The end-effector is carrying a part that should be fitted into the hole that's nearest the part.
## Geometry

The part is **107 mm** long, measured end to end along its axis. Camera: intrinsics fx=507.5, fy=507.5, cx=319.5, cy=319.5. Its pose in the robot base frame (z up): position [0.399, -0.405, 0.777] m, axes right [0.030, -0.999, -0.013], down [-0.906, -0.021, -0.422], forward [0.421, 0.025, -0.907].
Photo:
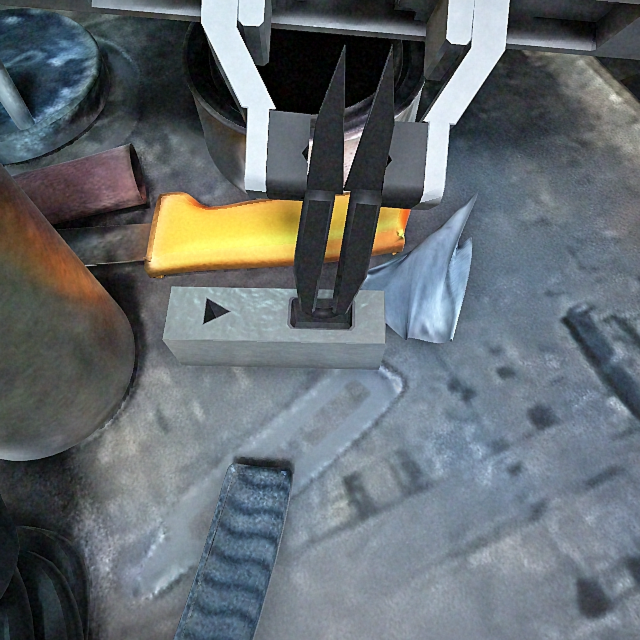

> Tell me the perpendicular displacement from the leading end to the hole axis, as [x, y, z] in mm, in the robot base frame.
[2.3, 0.2, 0.0]
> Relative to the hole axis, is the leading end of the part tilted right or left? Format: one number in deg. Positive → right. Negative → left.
-5
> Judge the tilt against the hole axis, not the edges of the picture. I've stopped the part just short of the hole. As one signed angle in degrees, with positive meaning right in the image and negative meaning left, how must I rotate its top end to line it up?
-5°
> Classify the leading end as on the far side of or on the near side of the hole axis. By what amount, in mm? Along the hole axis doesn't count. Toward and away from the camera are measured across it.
near side, 2.3 mm
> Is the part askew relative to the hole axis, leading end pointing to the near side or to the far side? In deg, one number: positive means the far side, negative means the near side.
0
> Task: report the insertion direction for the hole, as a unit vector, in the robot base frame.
[0.00, 0.00, -1.00]
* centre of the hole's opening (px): [321, 313]
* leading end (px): [321, 315]
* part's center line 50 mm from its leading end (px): [335, 236]
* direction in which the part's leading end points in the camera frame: [-0.07, 0.42, 0.90]
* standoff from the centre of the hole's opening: 2.9 mm
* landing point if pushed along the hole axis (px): [321, 319]
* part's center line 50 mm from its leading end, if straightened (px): [320, 236]
